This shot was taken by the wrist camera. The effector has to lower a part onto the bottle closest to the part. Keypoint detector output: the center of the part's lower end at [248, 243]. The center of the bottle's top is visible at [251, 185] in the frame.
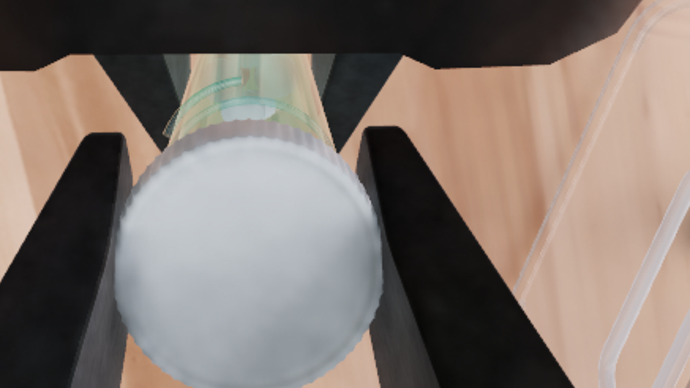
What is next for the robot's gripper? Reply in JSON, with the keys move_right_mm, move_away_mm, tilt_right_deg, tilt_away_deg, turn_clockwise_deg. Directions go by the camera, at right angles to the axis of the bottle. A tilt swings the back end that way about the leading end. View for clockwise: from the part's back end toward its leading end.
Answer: {"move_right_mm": 0.4, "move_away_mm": 1.5, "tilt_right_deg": -1, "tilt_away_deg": 3, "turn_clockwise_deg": 0}
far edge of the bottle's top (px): [252, 271]
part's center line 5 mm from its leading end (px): [249, 264]
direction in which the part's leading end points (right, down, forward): [-0.05, -0.11, 0.99]
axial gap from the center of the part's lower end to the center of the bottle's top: 19.4 mm
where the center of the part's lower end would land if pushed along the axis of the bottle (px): [247, 173]
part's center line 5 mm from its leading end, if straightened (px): [248, 266]
